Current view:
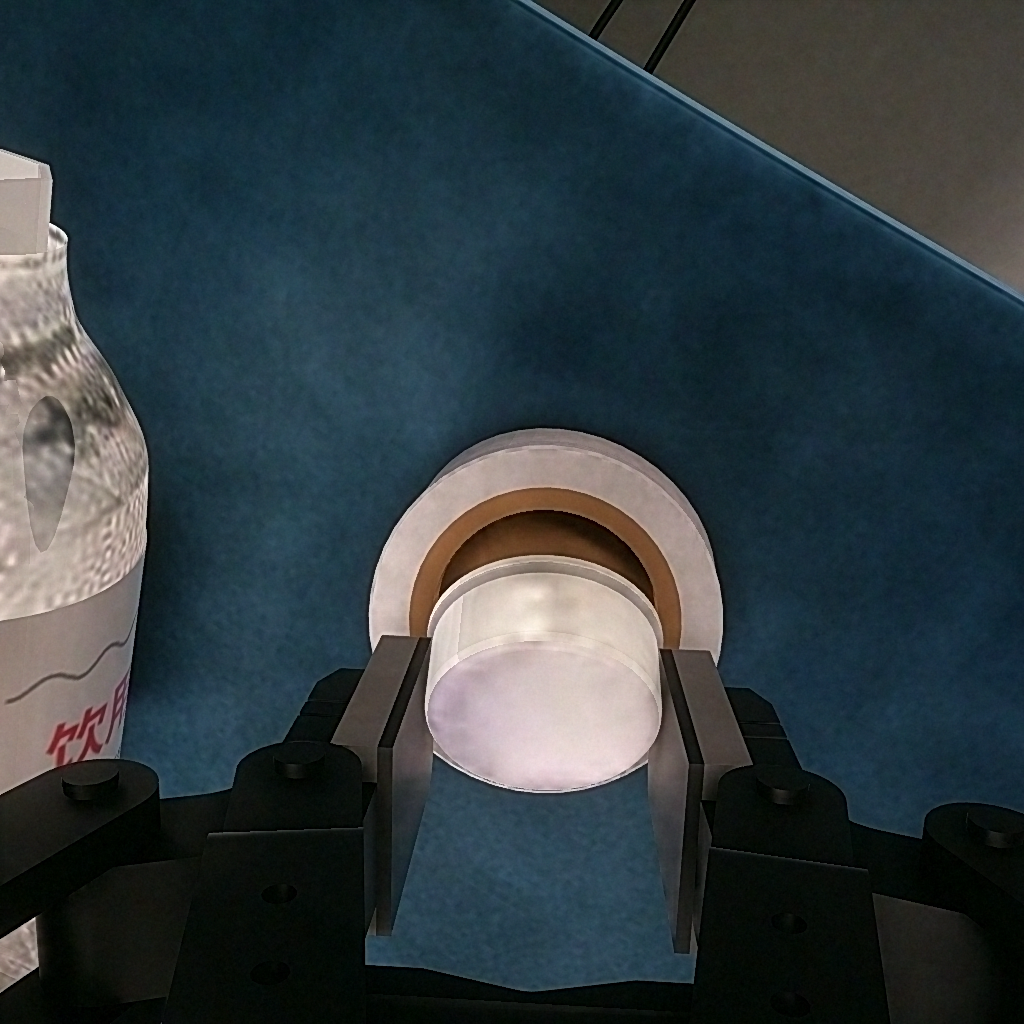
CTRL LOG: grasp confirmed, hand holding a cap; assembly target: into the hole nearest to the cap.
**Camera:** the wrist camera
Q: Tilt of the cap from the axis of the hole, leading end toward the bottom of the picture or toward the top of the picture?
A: Up
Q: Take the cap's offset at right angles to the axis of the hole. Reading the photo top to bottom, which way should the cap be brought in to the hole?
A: Toward the bottom
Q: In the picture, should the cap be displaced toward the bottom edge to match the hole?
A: Yes
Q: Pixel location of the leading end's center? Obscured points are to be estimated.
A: (544, 640)
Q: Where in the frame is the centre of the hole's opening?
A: (544, 623)
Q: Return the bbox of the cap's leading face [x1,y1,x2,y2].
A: [427, 553, 662, 715]
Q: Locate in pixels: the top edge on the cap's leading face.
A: (543, 553)
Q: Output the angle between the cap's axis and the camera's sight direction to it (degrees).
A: 46.9°
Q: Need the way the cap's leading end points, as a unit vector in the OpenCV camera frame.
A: [0.05, -0.65, 0.76]
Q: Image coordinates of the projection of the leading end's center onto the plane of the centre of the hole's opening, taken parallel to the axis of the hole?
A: (546, 618)
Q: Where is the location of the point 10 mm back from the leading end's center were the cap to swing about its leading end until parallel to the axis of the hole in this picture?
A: (543, 658)
